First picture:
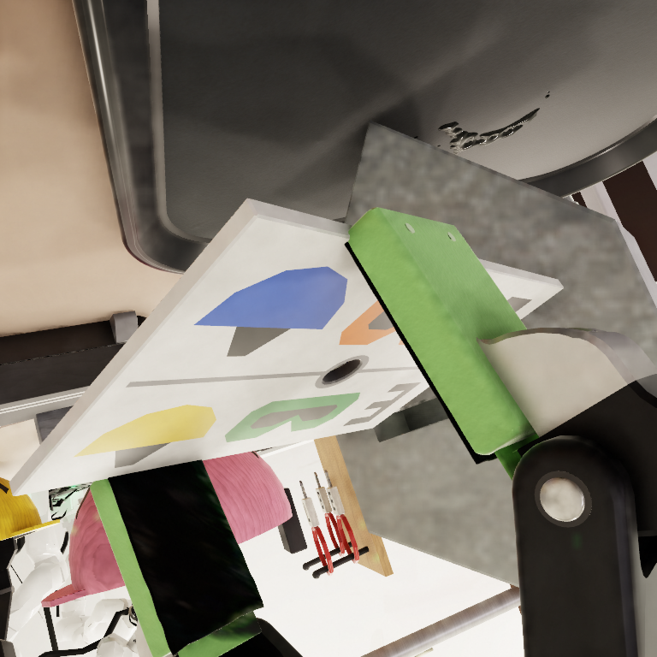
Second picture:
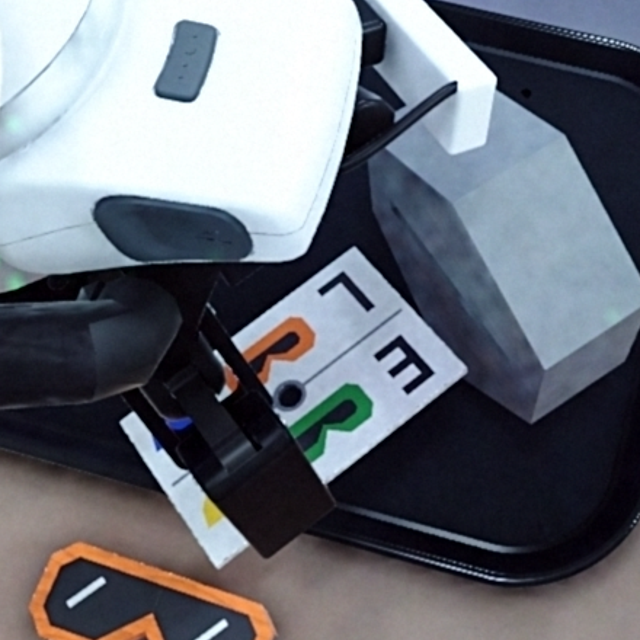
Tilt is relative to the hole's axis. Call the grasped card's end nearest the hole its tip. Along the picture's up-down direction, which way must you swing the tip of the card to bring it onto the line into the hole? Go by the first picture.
Upward
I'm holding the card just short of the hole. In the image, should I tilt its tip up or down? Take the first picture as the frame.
Up
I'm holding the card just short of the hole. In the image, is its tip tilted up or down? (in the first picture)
Down
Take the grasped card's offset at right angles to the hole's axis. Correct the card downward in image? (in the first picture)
Yes
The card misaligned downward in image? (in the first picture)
No
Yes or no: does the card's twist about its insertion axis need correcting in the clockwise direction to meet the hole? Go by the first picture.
Yes
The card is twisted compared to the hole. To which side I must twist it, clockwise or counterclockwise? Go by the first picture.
Clockwise
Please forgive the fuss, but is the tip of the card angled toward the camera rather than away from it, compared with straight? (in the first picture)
Yes
